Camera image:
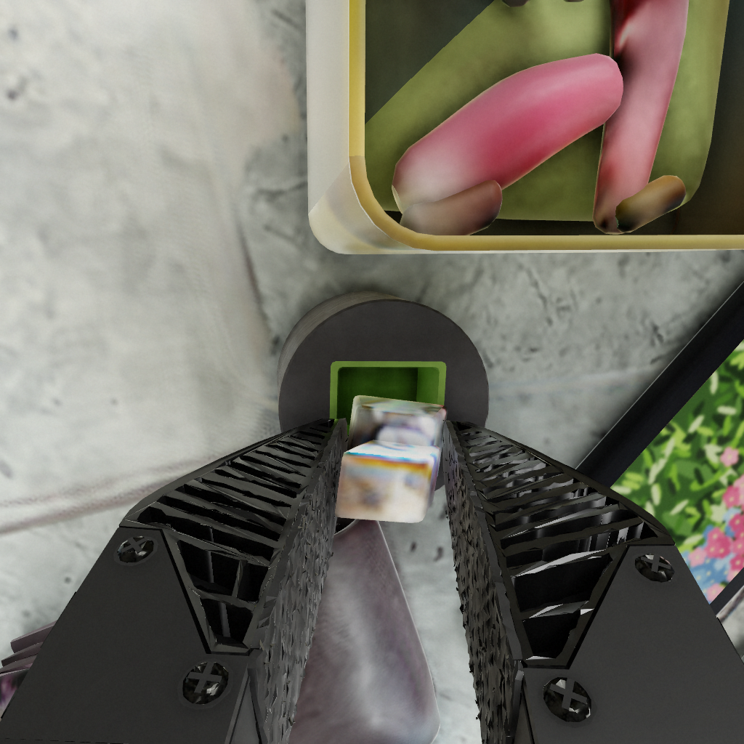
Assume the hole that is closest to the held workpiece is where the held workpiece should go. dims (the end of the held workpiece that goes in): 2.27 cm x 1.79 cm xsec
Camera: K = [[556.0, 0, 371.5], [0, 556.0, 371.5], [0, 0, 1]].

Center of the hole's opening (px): (387, 407)
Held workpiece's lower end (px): (395, 436)
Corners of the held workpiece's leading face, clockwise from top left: (354, 393), (446, 404), (435, 477), (344, 467)
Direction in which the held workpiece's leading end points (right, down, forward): [-0.09, -0.11, 0.99]
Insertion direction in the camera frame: [-0.18, -0.19, 0.97]
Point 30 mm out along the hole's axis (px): (419, 447)
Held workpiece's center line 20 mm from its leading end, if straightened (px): (416, 465)
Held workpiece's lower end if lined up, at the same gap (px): (392, 412)
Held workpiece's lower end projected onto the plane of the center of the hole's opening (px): (391, 430)

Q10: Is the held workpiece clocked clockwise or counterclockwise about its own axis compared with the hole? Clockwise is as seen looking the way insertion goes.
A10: Clockwise

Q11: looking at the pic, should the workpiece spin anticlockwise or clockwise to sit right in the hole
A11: anticlockwise

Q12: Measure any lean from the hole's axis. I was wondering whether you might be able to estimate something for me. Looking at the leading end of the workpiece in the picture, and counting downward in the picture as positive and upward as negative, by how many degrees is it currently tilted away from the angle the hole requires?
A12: +5°

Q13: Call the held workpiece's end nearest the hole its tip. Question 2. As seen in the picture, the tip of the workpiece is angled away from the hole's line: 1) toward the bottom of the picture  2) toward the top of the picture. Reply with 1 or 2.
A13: 1

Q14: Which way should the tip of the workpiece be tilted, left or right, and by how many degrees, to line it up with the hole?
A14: Left, 5 degrees

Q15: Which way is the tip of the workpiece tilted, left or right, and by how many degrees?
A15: Right, 5 degrees

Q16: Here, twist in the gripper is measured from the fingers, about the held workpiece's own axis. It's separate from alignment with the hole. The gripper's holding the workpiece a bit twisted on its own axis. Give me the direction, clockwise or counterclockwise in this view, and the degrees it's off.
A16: Clockwise, 7°

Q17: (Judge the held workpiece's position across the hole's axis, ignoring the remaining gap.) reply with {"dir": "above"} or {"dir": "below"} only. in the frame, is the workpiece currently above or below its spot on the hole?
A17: {"dir": "below"}
